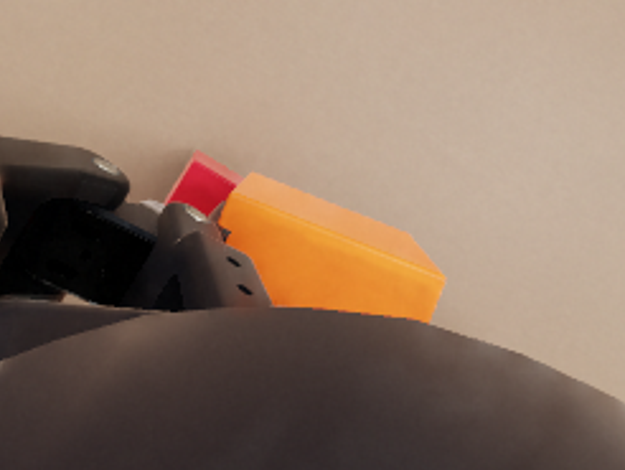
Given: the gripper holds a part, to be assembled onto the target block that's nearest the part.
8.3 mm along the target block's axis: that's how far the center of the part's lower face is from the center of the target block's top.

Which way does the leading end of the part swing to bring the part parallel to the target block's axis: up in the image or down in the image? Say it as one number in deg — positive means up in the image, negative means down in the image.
0
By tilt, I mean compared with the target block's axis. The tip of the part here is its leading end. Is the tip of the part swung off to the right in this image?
Yes.
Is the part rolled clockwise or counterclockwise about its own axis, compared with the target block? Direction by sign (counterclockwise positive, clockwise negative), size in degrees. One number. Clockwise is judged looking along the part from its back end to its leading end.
10
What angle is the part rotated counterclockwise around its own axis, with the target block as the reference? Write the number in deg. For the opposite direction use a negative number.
10
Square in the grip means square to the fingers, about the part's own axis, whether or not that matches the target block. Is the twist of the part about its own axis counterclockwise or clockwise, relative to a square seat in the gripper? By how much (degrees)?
counterclockwise, 11 degrees
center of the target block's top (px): (220, 270)
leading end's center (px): (299, 281)
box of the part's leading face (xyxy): [189, 170, 410, 393]
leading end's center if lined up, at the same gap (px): (221, 277)
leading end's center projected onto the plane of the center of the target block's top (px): (295, 274)
